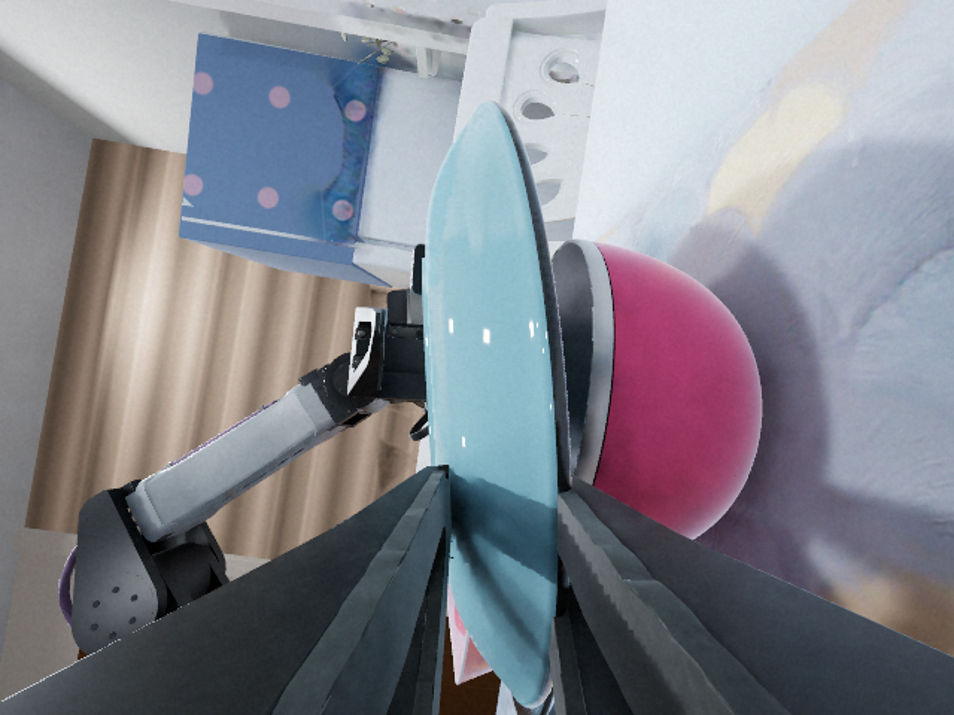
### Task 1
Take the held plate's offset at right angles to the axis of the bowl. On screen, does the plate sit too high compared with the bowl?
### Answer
No
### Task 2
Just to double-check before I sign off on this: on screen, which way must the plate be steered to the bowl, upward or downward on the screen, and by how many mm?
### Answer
Upward, 1 mm
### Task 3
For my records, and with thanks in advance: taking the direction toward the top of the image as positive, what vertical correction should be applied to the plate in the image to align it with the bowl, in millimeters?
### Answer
+1 mm
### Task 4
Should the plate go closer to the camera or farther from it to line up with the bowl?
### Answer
Farther
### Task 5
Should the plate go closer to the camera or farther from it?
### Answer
Farther
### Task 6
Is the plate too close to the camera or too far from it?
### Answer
Too close
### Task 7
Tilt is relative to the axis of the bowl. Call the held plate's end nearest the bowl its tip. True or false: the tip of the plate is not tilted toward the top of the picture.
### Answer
False
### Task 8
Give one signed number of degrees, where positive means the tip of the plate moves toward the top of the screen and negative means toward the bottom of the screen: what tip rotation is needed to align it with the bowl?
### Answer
-12
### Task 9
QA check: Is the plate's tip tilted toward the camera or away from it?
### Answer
The tip is tilted 4° away from the camera.
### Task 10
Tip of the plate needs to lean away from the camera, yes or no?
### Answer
No
